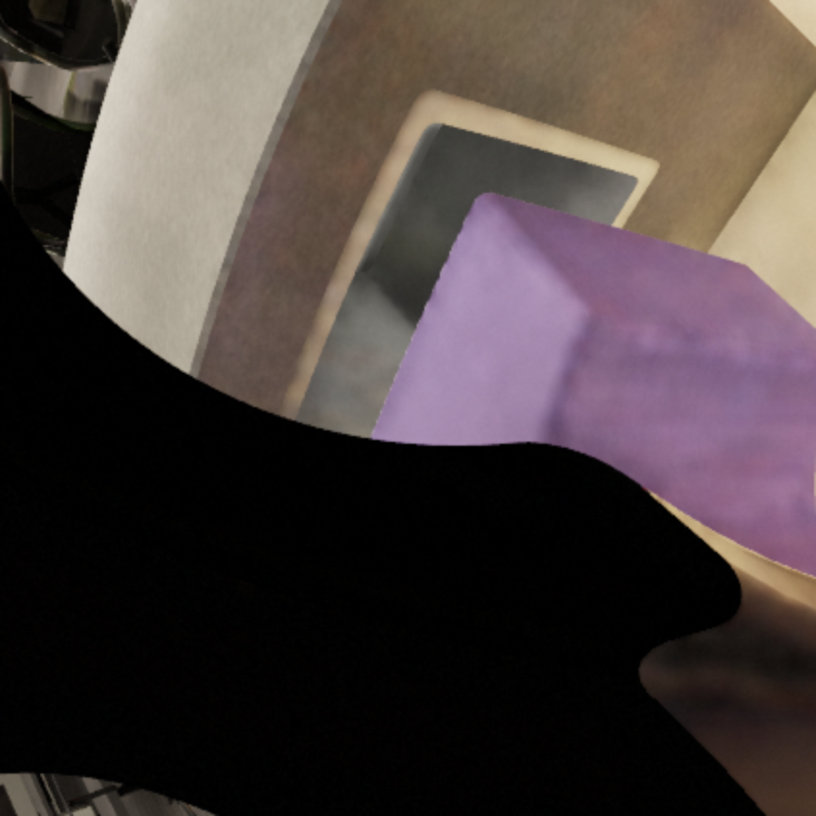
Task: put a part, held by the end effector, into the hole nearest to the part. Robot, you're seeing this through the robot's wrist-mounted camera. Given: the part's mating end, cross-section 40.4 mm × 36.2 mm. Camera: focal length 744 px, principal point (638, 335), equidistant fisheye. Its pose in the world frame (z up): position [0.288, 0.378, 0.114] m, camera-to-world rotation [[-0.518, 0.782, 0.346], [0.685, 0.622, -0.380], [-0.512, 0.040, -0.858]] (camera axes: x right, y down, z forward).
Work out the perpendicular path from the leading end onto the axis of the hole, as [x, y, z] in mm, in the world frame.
[0.6, 0.0, -1.4]
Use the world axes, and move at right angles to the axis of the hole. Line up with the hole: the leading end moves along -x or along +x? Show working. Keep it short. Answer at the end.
Move right ≈ 0.2 mm, along [-0.86, 0.00, -0.51]
Move to the far side ≈ 1.5 mm, along [0.51, 0.00, -0.86]
x: 0.2 × -0.86 + 1.5 × 0.51 = 0.6 mm
Answer: +x
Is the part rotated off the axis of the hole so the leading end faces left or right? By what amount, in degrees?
8° right
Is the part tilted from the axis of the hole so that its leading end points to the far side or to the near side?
far side
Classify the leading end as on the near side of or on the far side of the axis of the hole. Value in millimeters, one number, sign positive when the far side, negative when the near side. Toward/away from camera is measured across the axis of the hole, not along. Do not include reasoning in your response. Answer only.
-1.5
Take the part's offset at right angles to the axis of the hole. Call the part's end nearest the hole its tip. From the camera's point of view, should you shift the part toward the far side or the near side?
The far side
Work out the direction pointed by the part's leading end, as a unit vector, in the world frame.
[0.01, -0.96, -0.28]
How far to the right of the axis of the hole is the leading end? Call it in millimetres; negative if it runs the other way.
-0.2
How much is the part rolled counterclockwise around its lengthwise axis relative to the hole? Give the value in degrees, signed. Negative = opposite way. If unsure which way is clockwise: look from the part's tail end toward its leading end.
+3
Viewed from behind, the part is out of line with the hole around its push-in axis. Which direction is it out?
Counterclockwise
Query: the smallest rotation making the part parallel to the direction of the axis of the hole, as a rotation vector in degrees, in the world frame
[-17, 0, -1]
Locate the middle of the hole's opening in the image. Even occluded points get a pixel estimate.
(468, 305)
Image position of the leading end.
(543, 386)
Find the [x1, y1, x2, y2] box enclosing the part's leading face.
[334, 183, 746, 517]
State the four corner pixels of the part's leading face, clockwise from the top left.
(476, 183), (746, 259), (587, 507), (334, 517)
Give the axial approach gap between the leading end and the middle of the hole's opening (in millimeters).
15.0
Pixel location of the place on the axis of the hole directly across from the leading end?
(549, 389)
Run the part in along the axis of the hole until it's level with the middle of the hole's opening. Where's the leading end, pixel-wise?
(462, 301)
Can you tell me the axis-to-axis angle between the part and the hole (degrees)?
17
